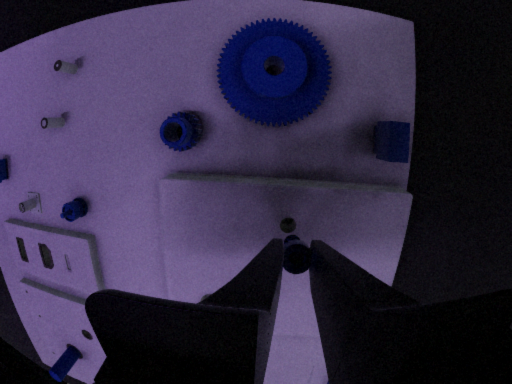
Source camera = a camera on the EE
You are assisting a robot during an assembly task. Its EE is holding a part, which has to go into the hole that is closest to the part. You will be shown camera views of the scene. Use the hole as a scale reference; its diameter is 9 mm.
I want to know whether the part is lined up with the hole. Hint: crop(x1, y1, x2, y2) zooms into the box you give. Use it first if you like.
crop(240, 190, 340, 290)
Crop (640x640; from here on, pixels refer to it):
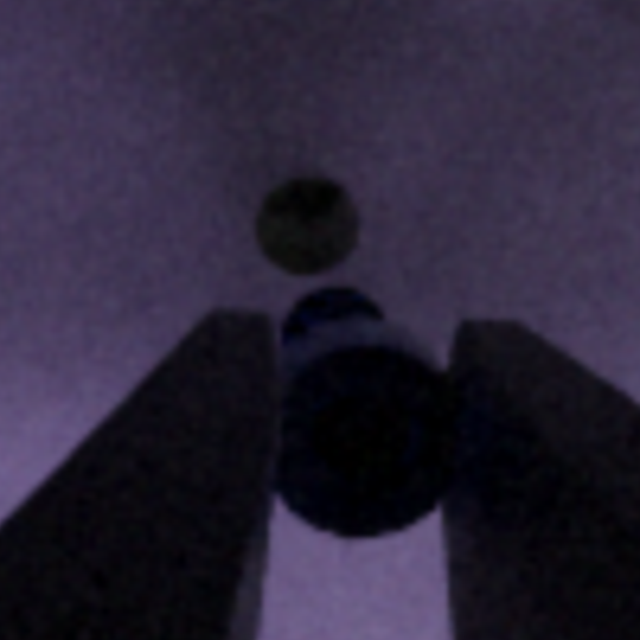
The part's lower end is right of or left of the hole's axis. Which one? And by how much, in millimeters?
right, 0.4 mm
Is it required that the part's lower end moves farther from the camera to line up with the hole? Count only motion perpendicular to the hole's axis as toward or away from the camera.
no
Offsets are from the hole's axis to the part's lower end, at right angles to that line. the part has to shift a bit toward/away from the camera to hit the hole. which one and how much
toward, 2.7 mm
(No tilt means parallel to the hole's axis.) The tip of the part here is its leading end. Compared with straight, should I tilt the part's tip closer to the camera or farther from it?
Closer to the camera.
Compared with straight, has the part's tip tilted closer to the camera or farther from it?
Farther from the camera.
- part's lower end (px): (334, 335)
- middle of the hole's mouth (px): (308, 226)
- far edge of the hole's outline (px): (317, 274)
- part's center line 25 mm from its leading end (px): (355, 430)
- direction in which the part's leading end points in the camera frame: [0.08, -0.06, 1.00]
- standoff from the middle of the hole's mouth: 17.4 mm
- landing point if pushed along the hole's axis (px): (318, 254)
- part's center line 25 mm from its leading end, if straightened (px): (363, 492)
